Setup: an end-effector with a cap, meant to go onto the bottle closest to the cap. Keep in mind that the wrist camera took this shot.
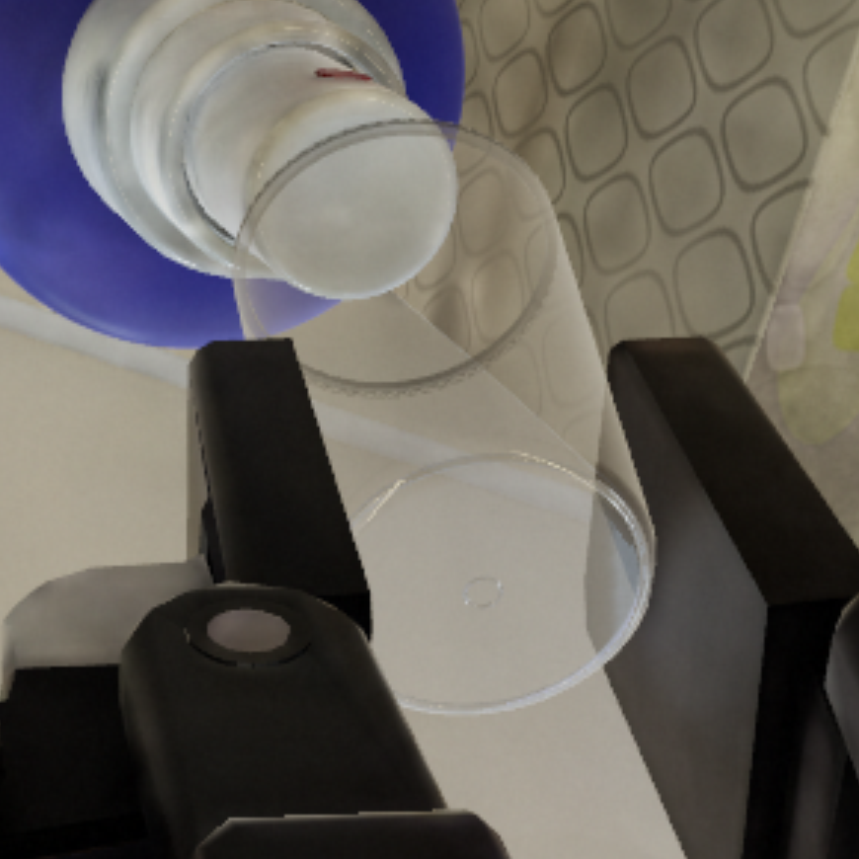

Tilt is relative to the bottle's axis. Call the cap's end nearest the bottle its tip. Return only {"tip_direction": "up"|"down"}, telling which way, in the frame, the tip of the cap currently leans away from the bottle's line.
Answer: {"tip_direction": "up"}
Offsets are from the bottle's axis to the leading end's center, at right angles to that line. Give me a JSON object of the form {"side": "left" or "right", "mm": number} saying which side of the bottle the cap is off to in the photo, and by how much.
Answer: {"side": "right", "mm": 0.8}
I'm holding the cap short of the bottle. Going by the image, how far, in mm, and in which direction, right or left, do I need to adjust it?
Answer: 0.8 mm, left
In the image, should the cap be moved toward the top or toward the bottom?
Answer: Top
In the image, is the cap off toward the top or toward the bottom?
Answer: Bottom
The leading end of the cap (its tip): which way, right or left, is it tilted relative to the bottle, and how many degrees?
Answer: Right, 6°
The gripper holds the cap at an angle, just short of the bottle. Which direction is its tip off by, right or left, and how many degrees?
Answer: Right, 6 degrees
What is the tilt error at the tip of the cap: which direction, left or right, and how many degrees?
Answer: Right, 6°
